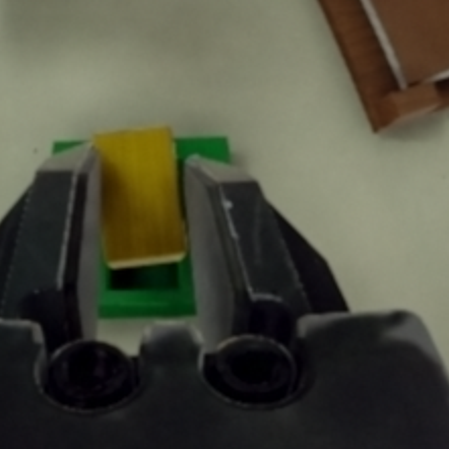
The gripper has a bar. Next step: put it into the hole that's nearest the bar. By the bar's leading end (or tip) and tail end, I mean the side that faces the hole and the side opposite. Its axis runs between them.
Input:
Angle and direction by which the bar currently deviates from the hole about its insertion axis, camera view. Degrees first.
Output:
5.1° counterclockwise
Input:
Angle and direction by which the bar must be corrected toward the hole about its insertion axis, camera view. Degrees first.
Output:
5.1° clockwise
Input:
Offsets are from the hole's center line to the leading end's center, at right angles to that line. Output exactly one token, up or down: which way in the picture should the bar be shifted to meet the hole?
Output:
down
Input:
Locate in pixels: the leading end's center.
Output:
[138, 204]
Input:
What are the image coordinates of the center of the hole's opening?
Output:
[142, 230]
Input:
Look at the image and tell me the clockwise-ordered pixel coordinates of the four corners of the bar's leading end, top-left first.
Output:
[96, 151], [167, 143], [183, 259], [108, 268]
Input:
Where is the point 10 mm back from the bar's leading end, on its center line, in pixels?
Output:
[138, 196]
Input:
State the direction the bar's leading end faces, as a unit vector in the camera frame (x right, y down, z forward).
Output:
[-0.03, 0.27, 0.96]
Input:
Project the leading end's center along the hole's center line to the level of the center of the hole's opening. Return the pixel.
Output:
[139, 210]
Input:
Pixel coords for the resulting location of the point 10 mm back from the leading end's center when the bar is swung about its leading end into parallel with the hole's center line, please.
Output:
[137, 196]
